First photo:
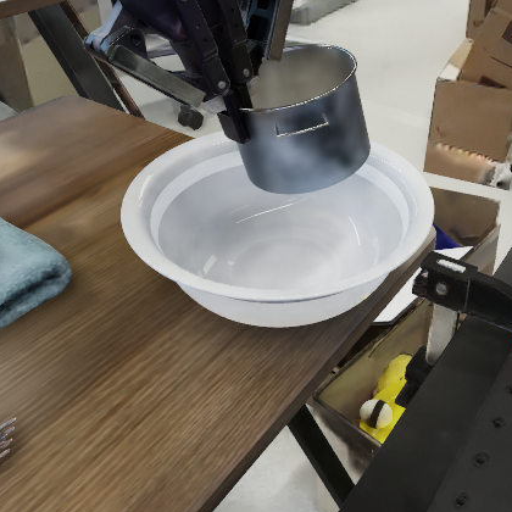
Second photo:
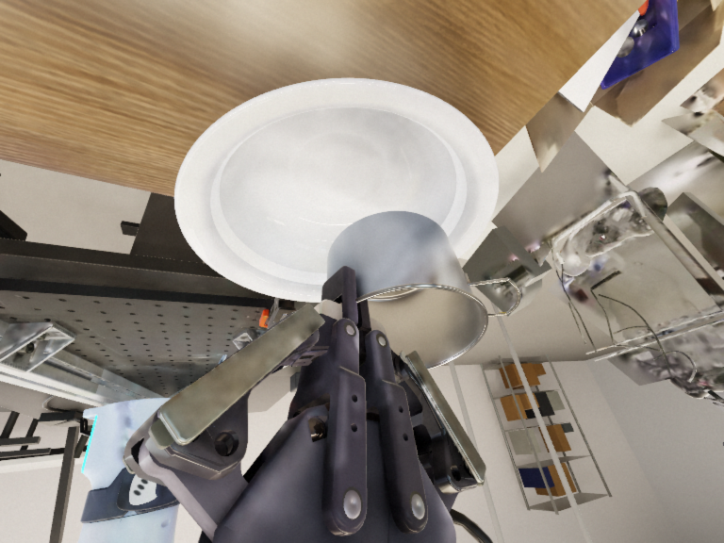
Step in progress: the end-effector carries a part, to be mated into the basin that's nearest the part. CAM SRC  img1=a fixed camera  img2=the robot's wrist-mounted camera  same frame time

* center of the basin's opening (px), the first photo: (286, 197)
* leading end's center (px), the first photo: (309, 158)
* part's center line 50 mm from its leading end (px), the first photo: (292, 96)
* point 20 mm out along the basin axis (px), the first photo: (285, 173)
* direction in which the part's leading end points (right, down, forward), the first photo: [0.15, 0.80, 0.58]
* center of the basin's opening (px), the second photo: (343, 240)
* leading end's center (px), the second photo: (388, 261)
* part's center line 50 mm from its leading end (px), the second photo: (399, 316)
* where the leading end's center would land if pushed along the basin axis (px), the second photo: (385, 245)
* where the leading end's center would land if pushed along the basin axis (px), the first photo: (309, 175)
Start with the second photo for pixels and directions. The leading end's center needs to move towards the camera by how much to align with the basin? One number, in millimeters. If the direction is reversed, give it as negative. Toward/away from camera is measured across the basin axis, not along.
14.9
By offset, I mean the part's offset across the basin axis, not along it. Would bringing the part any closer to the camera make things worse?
No
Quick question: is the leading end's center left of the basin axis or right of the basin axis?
right
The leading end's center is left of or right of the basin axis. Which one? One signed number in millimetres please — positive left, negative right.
-30.0
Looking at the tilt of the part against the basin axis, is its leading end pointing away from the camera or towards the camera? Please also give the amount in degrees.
away, 12.8 degrees
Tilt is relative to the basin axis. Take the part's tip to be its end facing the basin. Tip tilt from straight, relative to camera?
12.8° away from the camera.
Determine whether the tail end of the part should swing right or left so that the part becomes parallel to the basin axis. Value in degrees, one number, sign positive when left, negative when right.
-1.1
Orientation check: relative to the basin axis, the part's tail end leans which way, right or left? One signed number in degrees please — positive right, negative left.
-1.1
